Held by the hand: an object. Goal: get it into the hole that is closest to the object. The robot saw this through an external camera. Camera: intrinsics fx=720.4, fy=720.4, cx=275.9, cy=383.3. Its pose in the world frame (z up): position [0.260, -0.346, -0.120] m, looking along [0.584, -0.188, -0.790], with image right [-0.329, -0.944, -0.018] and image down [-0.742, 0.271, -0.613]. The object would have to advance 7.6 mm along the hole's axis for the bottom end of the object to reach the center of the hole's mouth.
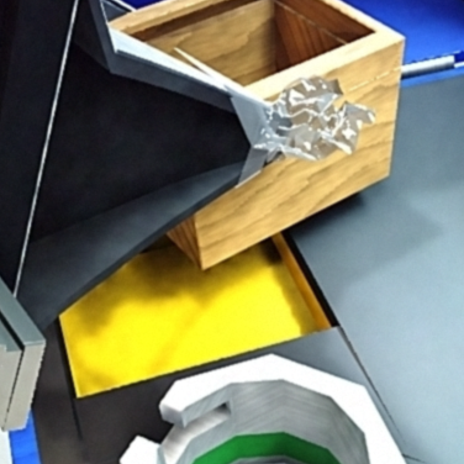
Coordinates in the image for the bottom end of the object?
(243, 172)

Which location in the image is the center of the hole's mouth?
(180, 281)

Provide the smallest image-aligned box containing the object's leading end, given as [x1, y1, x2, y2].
[101, 94, 389, 271]

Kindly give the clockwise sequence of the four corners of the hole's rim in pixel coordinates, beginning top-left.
(38, 243), (264, 190), (338, 324), (72, 398)

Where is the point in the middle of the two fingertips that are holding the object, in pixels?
(213, 96)

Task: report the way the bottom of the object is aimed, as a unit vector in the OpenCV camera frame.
[0.02, 0.61, 0.79]

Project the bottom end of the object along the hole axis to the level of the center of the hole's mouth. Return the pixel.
(245, 198)

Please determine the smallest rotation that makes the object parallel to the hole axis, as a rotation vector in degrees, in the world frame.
[0, 0, 0]

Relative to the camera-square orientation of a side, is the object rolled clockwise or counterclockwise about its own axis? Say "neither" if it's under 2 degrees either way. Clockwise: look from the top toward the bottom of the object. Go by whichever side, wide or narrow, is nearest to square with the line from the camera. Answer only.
Counterclockwise

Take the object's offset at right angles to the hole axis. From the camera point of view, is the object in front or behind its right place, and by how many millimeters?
Behind, 27.9 mm

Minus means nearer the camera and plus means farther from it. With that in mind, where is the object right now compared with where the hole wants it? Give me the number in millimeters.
+27.9 mm

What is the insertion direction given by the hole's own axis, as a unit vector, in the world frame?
[0.00, 0.00, -1.00]

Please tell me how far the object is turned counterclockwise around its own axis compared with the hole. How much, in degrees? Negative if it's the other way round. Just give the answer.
17

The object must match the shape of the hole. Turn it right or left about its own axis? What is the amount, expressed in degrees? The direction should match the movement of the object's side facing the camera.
Left, 17 degrees
